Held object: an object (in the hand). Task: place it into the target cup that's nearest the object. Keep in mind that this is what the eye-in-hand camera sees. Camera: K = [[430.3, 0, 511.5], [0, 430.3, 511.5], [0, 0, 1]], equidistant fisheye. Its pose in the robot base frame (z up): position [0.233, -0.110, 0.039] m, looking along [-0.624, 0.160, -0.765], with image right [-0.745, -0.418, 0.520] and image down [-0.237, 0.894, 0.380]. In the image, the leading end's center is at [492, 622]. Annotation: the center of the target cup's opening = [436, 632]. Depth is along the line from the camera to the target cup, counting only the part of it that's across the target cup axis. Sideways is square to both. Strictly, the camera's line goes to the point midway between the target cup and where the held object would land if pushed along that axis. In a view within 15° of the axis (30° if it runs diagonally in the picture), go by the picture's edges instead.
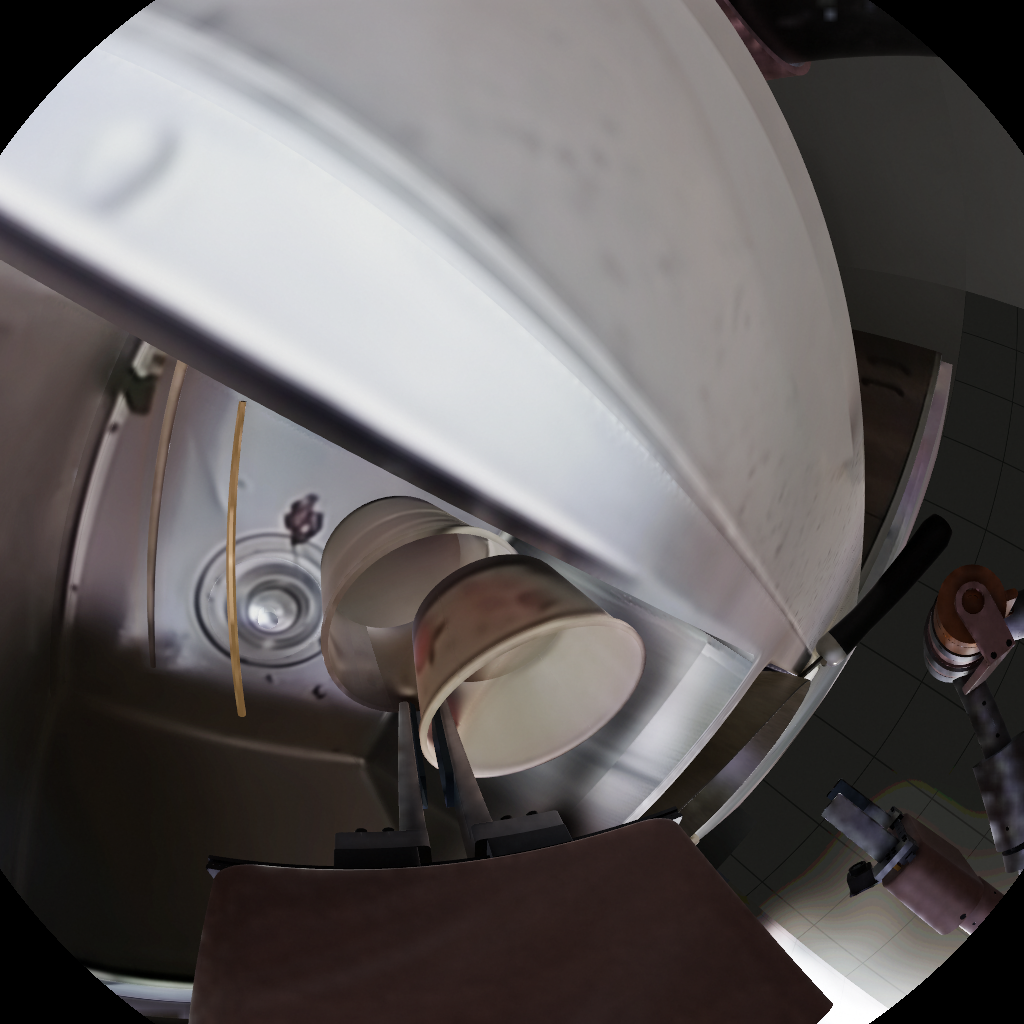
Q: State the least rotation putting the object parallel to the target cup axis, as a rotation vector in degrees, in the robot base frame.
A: [7, -6, 0]
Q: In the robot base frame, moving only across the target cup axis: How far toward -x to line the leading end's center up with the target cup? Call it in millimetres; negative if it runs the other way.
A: -23
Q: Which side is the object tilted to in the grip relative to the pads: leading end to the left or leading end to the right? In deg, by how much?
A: 8 deg left
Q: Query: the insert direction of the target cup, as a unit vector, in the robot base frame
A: [0.00, 0.00, -1.00]
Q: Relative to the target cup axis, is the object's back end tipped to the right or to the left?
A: Left
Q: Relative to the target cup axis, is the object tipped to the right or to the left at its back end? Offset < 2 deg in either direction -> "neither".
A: Left
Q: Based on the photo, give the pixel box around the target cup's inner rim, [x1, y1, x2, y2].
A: [328, 533, 527, 708]
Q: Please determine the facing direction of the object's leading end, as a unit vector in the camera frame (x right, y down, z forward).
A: [-0.38, -0.46, 0.80]
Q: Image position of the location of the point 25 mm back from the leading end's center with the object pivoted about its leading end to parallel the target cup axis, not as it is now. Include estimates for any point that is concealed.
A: [515, 648]
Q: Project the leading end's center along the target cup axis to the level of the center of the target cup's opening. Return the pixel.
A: [481, 610]
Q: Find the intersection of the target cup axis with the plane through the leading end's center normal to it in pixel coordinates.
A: [445, 646]
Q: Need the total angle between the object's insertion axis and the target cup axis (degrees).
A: 10
